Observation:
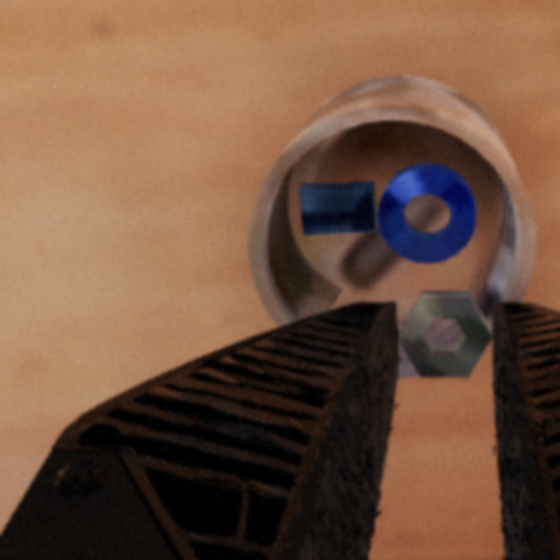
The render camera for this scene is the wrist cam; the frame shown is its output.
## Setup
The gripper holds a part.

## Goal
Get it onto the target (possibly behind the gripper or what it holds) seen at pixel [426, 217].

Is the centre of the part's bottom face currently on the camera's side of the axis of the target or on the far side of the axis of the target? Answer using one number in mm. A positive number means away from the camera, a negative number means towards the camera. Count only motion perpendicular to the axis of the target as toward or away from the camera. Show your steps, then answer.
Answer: Leading end at [445, 329], target at [426, 217]
Gap along the axis ≈ 24.9 mm
Pushed straight on, it lands at [451, 265]
Its miss has a component of 44.1 px away from the camera
Scale that way ≈ 5.79 px/mm
Offset = 44.1 / 5.79 = 7.6 mm
Final answer: +7.6
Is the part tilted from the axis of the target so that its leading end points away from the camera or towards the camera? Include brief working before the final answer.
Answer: If it were straight, the part would be seen about 25° from end-on
It's seen about 13° from end-on
Its back end leans 25 - 13 = 12° towards the camera, so its leading end points away from the camera
Final answer: away
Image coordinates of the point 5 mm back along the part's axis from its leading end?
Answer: [444, 338]
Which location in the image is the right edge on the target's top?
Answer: [475, 224]
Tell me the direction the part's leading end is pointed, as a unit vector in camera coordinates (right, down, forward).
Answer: [0.05, -0.20, 0.98]
